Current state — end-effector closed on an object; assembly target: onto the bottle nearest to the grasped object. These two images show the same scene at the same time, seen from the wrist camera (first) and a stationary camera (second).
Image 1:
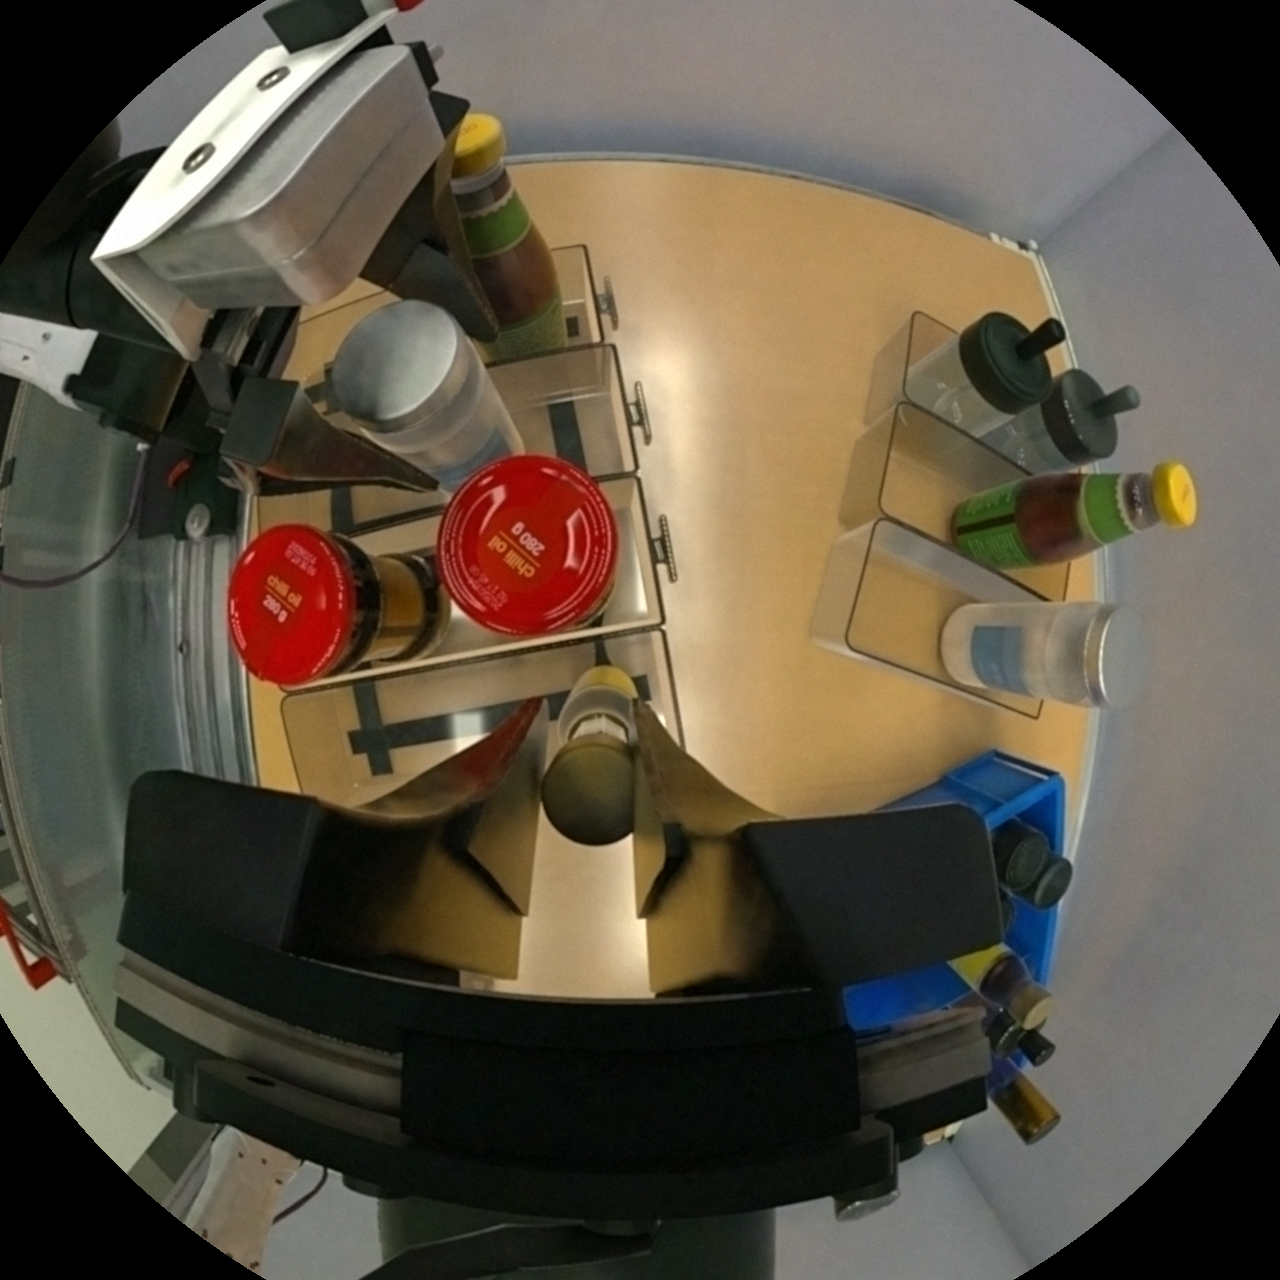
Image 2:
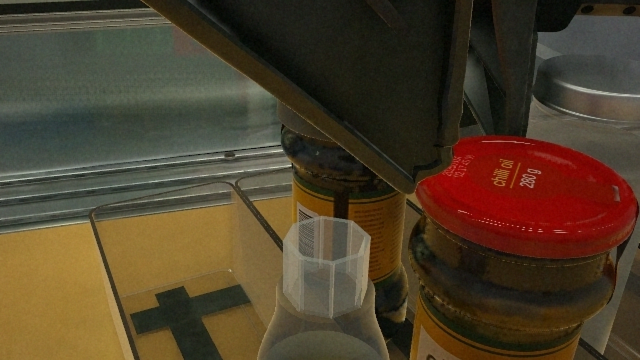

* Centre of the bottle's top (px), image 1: (598, 756)
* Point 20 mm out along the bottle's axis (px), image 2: (329, 164)
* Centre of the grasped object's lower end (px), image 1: (596, 779)
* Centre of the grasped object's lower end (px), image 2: (338, 118)
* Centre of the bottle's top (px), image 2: (327, 238)

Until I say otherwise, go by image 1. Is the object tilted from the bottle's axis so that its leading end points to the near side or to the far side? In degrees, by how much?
Far side, 4.2°

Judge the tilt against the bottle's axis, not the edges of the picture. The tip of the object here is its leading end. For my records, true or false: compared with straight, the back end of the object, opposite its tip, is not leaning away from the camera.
True
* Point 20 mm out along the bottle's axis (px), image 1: (596, 773)

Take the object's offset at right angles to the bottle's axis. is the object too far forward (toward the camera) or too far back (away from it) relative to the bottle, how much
too far forward, 1.7 mm
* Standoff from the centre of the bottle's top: 31.2 mm
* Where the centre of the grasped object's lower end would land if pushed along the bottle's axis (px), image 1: (599, 751)
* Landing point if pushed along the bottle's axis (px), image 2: (334, 238)
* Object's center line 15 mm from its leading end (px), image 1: (595, 793)

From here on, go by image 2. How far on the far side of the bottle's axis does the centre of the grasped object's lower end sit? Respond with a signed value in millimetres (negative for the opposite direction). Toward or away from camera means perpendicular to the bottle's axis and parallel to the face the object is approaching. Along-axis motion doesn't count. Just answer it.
0.2
